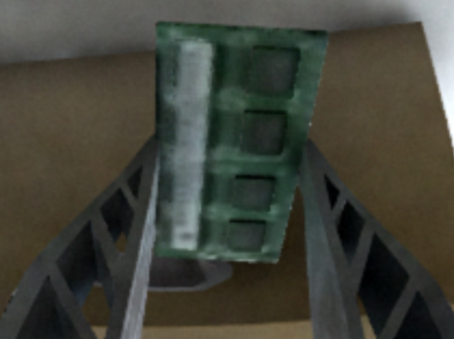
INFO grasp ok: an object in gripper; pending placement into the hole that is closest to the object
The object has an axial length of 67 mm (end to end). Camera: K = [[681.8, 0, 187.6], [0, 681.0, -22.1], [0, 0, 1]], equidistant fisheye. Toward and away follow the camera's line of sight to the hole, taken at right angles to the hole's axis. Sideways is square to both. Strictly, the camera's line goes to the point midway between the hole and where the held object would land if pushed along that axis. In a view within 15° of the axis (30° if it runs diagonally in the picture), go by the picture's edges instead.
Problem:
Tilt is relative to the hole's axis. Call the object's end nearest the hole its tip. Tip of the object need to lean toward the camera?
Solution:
No
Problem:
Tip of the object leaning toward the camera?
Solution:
Yes
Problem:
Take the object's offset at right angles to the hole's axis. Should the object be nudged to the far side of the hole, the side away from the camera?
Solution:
Yes
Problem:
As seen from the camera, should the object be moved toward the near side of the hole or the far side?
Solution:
far
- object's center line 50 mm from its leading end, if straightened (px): x=169, y=143
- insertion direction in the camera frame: [0.19, 0.72, 0.67]
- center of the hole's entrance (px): x=150, y=271
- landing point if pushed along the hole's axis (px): x=224, y=280
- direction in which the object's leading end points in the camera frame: [-0.04, 0.84, 0.54]
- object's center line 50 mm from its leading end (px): x=235, y=103
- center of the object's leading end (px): x=215, y=258
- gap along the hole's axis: 14.3 mm
